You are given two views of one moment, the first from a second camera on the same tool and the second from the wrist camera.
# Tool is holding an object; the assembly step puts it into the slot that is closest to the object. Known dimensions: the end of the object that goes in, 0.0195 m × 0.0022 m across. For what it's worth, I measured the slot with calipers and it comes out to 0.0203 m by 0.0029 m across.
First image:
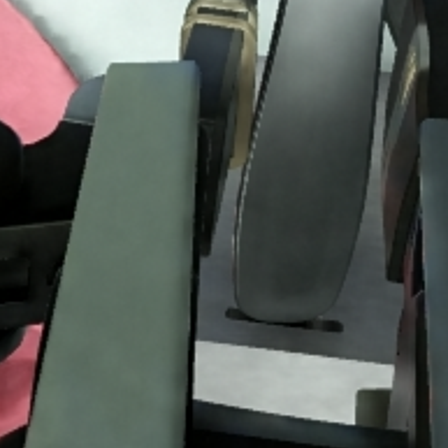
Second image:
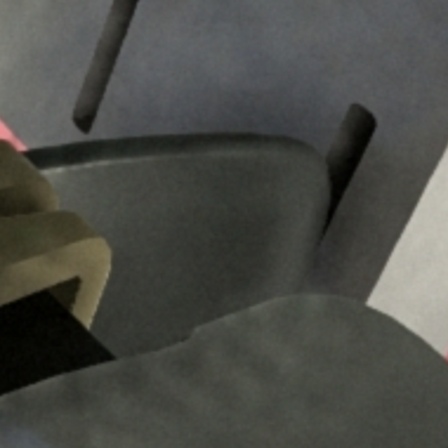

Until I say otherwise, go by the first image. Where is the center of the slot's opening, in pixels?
(284, 320)
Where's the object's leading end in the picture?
(281, 319)
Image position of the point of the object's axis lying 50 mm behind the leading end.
(325, 64)
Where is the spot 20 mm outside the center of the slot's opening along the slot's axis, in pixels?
(299, 226)
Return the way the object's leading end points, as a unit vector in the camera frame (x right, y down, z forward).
[-0.12, 0.88, 0.46]
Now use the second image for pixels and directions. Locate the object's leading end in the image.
(312, 238)
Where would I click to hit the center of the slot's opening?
(314, 218)
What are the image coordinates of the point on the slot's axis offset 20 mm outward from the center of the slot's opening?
(118, 251)
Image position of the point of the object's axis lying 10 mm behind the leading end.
(220, 256)
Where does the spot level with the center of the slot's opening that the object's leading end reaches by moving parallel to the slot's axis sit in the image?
(324, 236)
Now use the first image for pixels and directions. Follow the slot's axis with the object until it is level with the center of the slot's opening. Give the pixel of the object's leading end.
(280, 325)
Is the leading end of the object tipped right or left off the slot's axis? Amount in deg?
left, 0.3°
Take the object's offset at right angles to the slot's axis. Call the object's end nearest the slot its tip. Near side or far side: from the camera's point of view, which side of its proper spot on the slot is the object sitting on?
Near side
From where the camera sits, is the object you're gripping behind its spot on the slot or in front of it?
In front
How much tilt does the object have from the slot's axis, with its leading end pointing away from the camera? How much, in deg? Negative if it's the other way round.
0.9
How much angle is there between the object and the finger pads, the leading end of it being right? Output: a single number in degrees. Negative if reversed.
-0.4
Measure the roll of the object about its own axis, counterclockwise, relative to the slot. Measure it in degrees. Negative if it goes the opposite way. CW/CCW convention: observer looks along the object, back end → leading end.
9.1
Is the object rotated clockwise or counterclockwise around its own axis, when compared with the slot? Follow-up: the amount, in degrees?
counterclockwise, 9.1°
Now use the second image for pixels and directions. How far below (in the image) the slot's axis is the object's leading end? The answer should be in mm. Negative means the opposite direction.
1.5
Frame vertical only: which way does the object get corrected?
Toward the top
